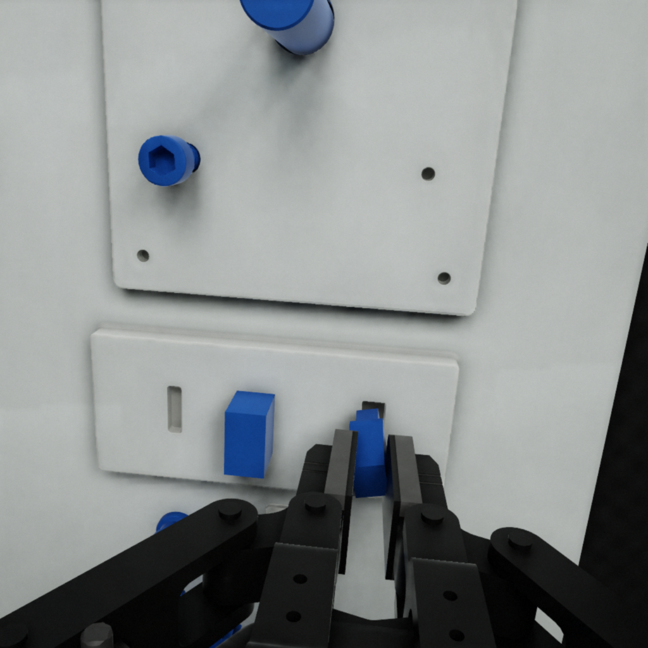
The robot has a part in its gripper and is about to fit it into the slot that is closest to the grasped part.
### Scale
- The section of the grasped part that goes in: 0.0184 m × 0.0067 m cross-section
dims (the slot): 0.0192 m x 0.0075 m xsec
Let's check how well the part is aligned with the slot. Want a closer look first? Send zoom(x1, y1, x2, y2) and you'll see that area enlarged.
zoom(310, 370, 460, 520)
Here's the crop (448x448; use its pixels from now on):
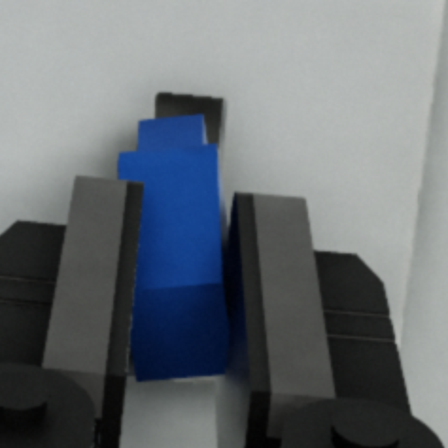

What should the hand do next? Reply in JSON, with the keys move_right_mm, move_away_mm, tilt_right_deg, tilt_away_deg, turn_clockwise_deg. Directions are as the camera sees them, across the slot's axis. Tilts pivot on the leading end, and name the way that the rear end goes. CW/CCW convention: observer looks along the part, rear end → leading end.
{"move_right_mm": 0.2, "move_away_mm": -0.1, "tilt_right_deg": -1, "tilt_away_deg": -2, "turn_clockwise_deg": 10}

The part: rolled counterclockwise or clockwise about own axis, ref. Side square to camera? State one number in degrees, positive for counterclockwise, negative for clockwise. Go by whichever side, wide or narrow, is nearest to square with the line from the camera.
8

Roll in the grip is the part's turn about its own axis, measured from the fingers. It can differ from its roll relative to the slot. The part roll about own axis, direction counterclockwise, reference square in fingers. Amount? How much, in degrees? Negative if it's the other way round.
12

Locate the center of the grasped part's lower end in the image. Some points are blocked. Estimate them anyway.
[182, 196]

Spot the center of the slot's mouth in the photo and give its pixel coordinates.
[184, 179]

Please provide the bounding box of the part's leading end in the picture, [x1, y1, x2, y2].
[138, 113, 224, 275]

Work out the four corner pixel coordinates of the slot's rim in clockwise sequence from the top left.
[154, 94], [225, 99], [214, 262], [145, 256]

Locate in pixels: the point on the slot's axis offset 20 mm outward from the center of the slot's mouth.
[180, 274]

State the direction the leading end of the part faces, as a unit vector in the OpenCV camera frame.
[0.08, -0.32, 0.94]

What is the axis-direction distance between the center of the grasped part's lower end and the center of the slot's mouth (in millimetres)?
3.7

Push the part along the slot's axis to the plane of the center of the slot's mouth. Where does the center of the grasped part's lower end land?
[182, 180]
